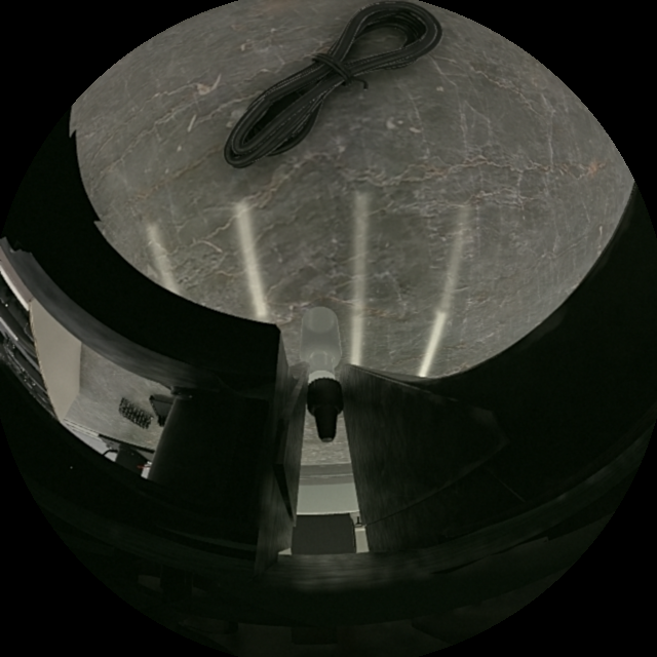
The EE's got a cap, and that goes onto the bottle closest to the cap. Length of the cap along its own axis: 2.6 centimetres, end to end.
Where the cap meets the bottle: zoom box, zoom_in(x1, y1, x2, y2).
zoom_in(260, 340, 380, 460)
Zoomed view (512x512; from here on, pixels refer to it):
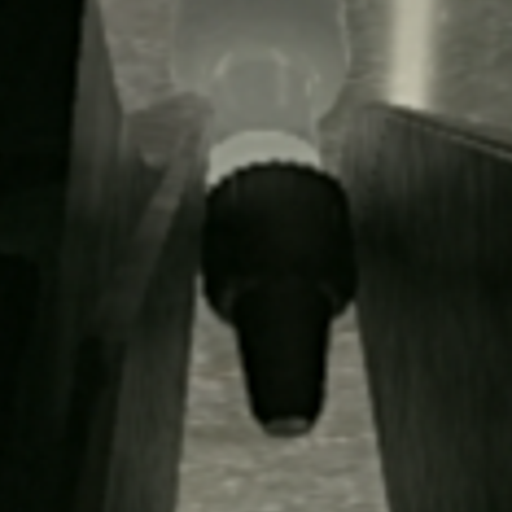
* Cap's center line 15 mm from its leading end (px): [282, 329]
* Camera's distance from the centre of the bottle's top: 10.2 cm
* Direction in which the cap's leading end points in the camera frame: [-0.05, -0.62, 0.78]
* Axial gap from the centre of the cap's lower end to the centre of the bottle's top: 1 mm
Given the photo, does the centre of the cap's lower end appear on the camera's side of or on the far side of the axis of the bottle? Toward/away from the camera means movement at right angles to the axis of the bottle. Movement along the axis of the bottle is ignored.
Far side
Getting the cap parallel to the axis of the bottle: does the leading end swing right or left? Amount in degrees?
1 degree right
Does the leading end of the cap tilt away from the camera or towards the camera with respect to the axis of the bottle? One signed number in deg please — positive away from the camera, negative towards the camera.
0
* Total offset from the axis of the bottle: 5 mm
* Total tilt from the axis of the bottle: 1 degree
